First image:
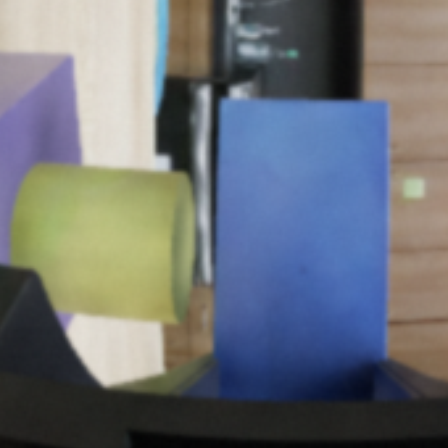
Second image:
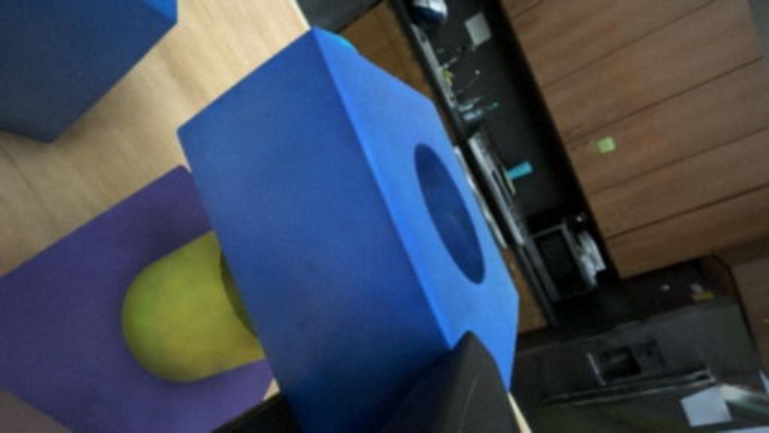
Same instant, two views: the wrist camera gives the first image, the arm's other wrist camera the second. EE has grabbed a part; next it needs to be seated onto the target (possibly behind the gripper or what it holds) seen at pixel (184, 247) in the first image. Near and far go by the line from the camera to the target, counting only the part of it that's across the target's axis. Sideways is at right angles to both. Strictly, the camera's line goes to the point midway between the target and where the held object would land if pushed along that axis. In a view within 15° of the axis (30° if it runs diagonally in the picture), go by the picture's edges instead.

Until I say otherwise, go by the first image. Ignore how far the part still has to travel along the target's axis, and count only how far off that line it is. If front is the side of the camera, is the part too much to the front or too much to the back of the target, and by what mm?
Too much to the back, 13.7 mm.

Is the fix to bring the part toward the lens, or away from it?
Toward the lens, 13.7 mm.
